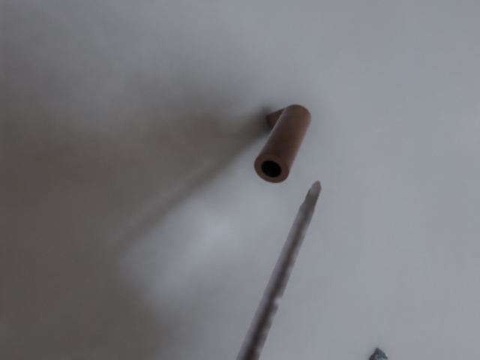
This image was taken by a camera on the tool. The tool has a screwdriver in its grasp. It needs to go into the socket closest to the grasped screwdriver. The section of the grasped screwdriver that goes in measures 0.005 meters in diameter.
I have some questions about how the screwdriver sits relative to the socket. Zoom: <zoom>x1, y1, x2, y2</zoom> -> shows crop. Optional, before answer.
<zoom>210, 100, 420, 310</zoom>
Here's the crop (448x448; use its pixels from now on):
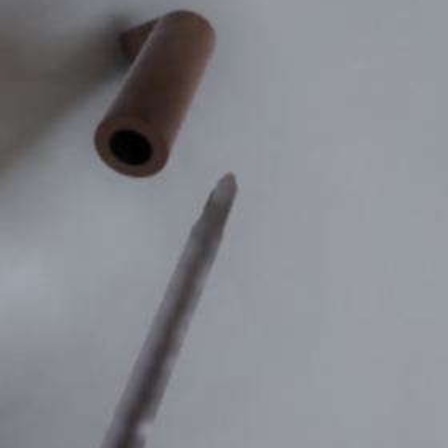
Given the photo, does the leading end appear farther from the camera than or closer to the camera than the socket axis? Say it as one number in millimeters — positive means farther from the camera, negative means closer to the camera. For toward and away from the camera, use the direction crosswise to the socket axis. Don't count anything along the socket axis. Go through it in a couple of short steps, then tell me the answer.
Leading end at [230, 174], socket at [130, 147]
Gap along the axis ≈ 2.0 mm
Pushed straight in, it lands at [233, 166]
Its miss has a component of 19.8 px closer to the camera
Scale that way ≈ 4.28 px/mm
Offset = 19.8 / 4.28 = 4.6 mm
So: -4.6
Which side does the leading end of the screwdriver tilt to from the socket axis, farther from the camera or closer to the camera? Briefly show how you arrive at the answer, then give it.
Leading end at [230, 174]
30 mm back along its center line: [173, 316]
If it were straight, that would be at [188, 310]
The difference has a component of 12.4 px farther from the camera
At about 4.29 px/mm, that's 12.4 / 4.29 = 2.9 mm
Its rear end leans asin(2.9 / 30) = 6° that way, so its leading end points closer to the camera
So: closer
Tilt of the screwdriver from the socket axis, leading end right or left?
right
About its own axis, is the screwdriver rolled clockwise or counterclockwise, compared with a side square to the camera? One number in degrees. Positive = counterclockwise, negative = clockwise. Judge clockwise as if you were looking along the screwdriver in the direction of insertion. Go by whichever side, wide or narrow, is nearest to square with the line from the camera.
-8
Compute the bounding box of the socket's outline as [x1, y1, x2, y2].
[109, 130, 151, 164]
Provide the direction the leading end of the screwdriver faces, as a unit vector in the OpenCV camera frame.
[0.42, -0.67, 0.61]
